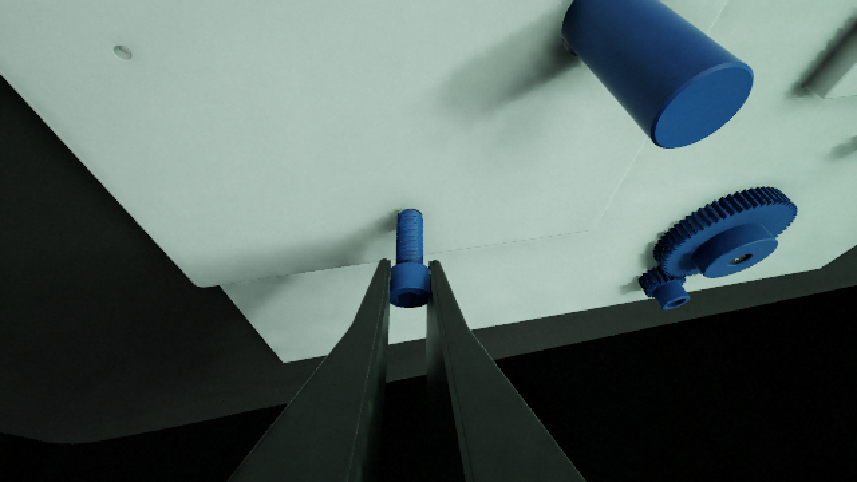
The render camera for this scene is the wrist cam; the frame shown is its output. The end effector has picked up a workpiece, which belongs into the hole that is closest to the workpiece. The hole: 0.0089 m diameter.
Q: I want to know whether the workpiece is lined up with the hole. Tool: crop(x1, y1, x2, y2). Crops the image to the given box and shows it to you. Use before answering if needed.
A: crop(330, 170, 470, 310)
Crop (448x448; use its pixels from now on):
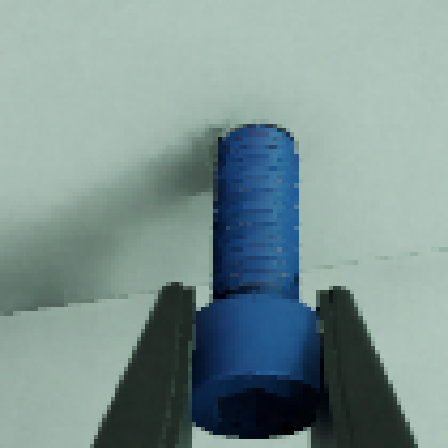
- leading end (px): [257, 151]
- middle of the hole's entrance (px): [252, 154]
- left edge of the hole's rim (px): [209, 163]
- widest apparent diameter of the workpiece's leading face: 84 px
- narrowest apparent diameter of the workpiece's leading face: 52 px
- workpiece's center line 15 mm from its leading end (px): [257, 279]
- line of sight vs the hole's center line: 50°
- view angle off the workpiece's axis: 52°
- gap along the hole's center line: 2.7 mm
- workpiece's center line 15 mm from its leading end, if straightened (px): [283, 274]
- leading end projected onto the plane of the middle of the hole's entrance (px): [253, 131]

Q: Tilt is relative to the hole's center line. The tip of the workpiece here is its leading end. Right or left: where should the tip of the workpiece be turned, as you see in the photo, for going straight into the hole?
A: left

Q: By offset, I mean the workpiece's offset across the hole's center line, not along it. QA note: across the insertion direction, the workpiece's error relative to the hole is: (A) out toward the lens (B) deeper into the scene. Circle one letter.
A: A

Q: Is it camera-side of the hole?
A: Yes.

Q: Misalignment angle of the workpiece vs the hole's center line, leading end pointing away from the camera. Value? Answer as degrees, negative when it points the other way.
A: -1
